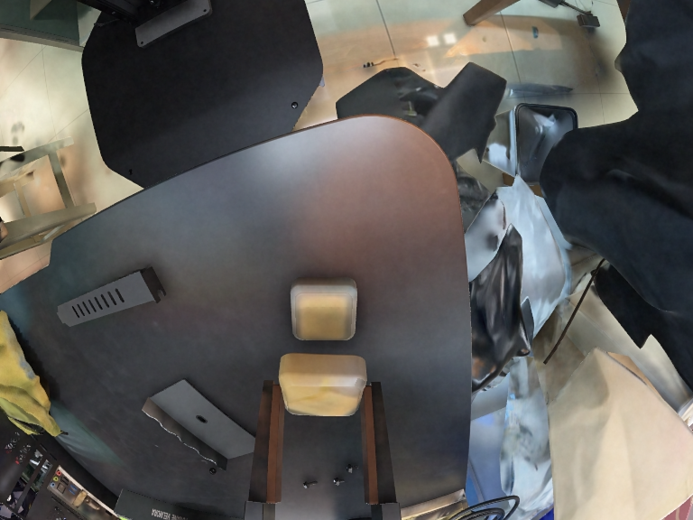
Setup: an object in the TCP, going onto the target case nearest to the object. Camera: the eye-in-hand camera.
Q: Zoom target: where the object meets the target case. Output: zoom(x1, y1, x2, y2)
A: zoom(200, 260, 410, 470)
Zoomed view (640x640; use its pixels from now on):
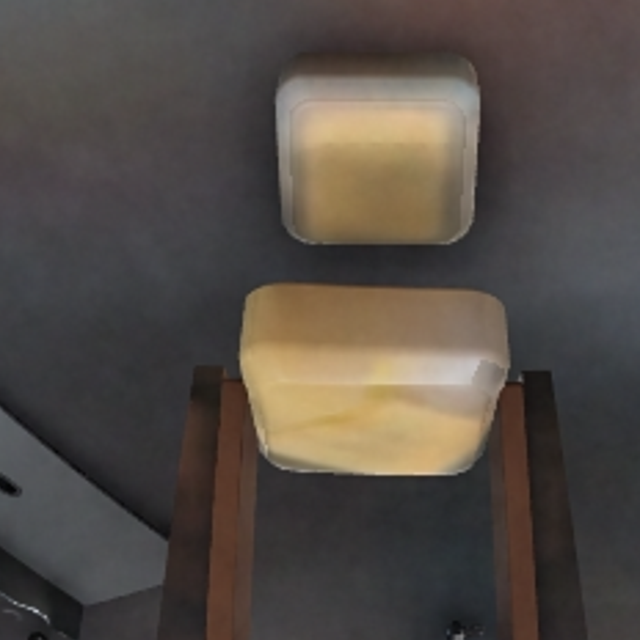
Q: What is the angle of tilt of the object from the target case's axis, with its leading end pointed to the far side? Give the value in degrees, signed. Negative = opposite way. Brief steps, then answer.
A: If it were straight, the object would be seen about 44° from end-on
It's seen about 60° from end-on
Its tail end leans 60 - 44 = 16° to the far side, so its leading end points to the near side
Final answer: -16
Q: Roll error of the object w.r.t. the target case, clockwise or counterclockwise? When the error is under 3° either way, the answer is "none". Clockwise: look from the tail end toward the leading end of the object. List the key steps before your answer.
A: Across its leading end, its midline runs from (252, 344) to (492, 351)
Matched to the target case, that would run from (252, 346) to (493, 349)
So it's rolled about 2° clockwise
Final answer: none
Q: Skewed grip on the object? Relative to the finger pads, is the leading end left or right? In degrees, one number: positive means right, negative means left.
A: 0
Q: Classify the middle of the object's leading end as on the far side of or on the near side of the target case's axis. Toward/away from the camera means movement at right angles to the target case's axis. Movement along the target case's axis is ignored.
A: Far side
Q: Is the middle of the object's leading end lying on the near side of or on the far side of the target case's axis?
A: Far side
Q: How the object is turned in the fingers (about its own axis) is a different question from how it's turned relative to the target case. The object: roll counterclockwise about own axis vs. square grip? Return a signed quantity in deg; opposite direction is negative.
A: -2
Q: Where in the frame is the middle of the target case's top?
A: (377, 176)
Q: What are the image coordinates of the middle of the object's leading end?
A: (372, 349)
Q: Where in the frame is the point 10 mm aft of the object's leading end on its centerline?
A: (372, 412)
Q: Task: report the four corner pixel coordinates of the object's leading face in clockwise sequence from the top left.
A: (242, 276), (509, 285), (479, 404), (260, 398)
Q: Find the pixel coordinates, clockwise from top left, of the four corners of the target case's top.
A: (283, 95), (471, 97), (462, 248), (291, 246)
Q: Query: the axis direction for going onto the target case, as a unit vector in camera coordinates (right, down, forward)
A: [-0.05, -0.38, 0.92]
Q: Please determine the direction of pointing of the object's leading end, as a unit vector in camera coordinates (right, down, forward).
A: [-0.04, -0.62, 0.78]
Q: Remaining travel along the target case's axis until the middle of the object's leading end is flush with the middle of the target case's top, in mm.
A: 35.0 mm
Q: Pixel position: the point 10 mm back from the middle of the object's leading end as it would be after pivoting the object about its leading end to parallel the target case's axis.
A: (372, 401)
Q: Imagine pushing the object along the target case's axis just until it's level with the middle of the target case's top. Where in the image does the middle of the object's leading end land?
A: (375, 207)
